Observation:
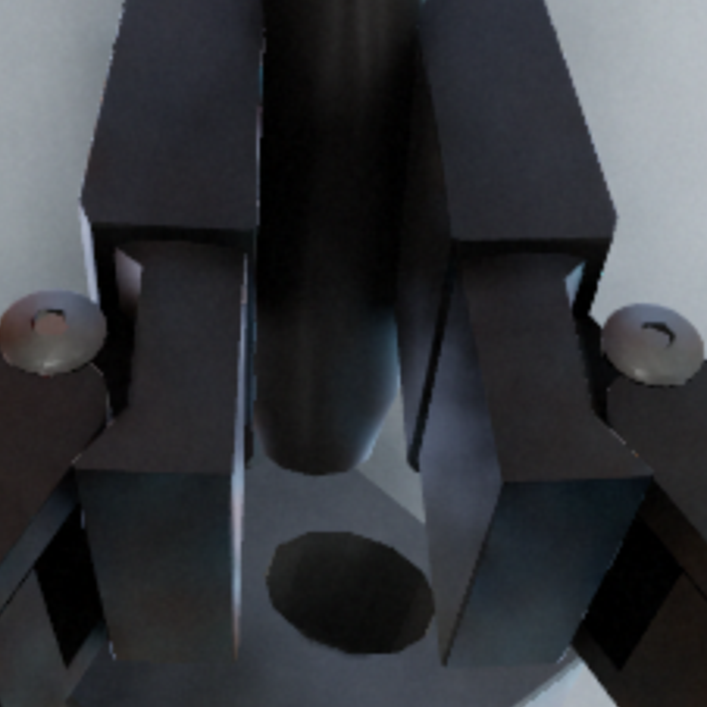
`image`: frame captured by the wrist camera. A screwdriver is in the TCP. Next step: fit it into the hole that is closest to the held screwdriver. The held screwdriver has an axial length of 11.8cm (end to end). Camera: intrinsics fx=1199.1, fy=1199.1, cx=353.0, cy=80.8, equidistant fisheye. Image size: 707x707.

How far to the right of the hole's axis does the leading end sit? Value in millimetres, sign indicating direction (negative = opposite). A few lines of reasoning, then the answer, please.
Leading end at (315, 446), hole at (351, 590)
Gap along the axis ≈ 11.0 mm
Pushed straight in, it lands at (279, 561)
Its miss has a component of 77.6 px left
Scale that way ≈ 13.94 px/mm
Offset = 77.6 / 13.94 = 5.6 mm
Answer: -5.6
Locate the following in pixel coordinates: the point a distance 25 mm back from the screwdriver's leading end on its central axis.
(334, 113)
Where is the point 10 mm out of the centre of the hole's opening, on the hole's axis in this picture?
(389, 488)
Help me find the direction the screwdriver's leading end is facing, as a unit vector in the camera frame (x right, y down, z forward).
[-0.06, 0.91, 0.42]
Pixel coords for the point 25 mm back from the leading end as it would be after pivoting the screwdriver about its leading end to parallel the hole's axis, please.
(418, 111)
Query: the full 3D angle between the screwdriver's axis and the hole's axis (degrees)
12°
